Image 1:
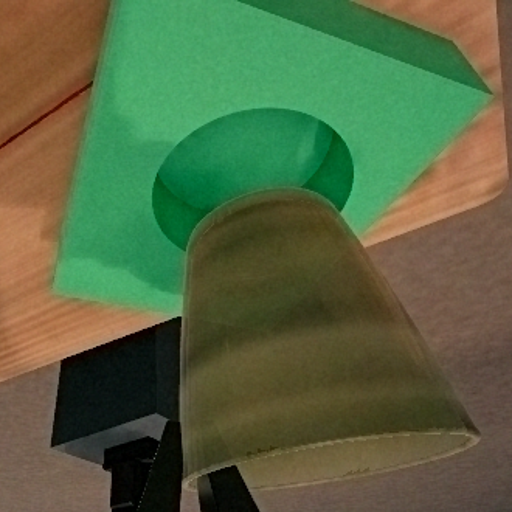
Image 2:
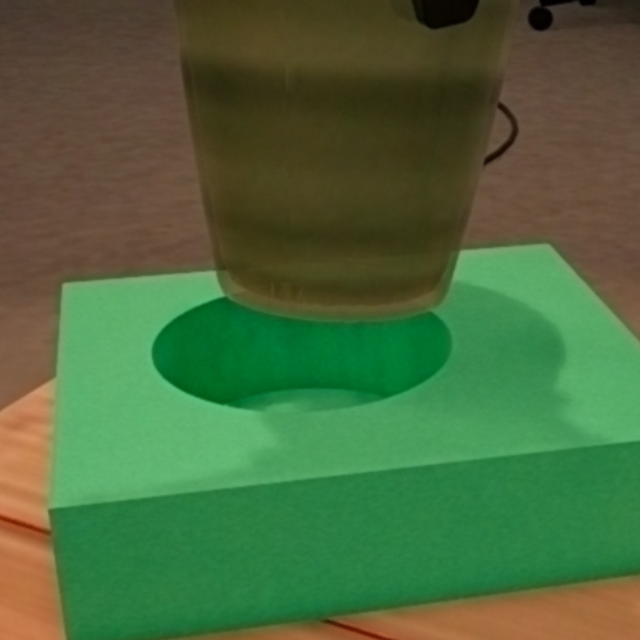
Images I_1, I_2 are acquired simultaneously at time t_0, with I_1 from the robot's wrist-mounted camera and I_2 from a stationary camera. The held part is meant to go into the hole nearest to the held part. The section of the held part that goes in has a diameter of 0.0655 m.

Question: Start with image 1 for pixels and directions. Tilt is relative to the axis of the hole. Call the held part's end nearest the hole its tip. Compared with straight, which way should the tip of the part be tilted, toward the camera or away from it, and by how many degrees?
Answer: Away from the camera, 9°

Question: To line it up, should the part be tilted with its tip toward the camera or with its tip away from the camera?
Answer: Tilt it 9° with its tip away from the camera.

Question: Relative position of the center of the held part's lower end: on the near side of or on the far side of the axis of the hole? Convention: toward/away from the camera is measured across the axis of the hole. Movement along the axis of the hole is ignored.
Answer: Far side

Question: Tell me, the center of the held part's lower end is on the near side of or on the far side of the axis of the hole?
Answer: Far side

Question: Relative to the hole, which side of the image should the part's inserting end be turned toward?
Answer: Right

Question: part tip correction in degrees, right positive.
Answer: 4
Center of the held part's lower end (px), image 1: [259, 235]
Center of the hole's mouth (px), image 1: [250, 199]
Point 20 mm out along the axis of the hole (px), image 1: [257, 240]
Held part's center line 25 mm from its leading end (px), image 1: [275, 295]
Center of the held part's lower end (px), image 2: [333, 295]
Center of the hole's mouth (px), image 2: [303, 341]
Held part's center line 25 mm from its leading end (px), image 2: [337, 190]
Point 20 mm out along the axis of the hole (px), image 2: [300, 262]
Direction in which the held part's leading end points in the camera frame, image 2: [-0.06, 0.96, 0.27]
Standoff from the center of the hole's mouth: 8.1 mm
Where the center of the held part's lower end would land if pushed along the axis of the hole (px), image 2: [334, 326]
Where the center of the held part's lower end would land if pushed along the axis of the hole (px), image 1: [256, 220]
